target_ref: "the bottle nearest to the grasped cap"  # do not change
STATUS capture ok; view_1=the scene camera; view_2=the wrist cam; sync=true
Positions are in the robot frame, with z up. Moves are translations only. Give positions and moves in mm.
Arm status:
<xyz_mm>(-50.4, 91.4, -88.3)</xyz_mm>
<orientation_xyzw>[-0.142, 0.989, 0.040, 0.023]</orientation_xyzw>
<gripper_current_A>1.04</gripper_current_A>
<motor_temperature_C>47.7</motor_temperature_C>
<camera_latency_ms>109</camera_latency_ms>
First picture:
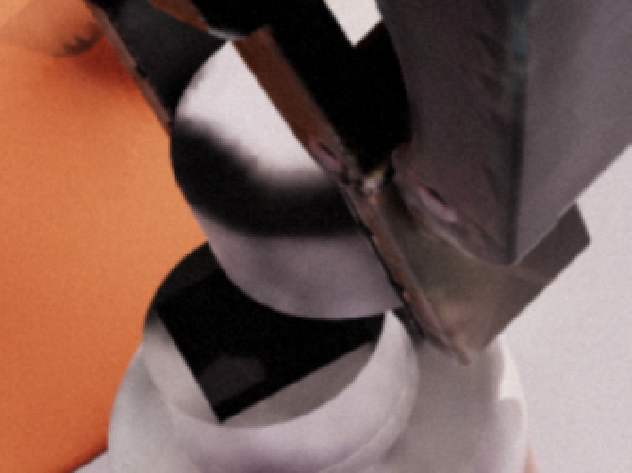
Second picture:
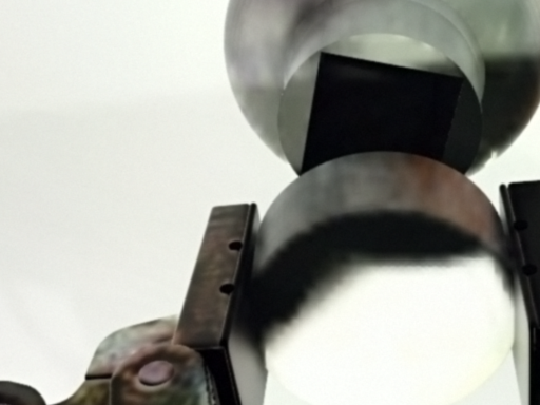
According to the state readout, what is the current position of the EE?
(-50.4, 91.4, -88.3)
